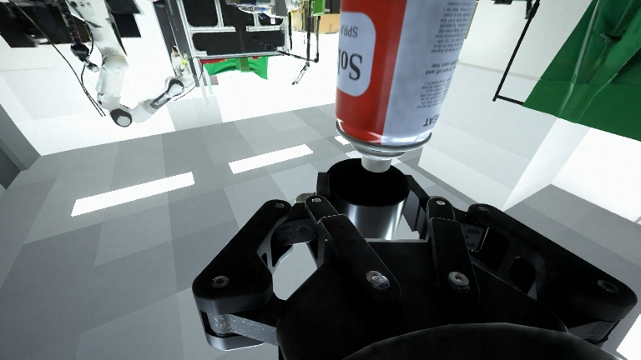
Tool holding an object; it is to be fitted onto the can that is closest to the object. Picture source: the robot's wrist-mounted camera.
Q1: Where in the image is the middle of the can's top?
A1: (375, 165)
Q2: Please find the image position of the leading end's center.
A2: (366, 179)
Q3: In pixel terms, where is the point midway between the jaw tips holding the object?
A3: (361, 183)
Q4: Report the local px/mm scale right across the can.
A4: 1.7
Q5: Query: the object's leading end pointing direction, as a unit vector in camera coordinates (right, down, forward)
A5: [0.02, -0.81, -0.59]
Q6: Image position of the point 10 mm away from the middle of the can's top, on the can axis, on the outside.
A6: (373, 178)
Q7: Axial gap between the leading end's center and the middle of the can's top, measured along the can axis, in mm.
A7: 10.8 mm
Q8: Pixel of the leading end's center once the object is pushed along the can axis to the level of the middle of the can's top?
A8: (369, 164)
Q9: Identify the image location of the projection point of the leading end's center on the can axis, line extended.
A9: (373, 179)
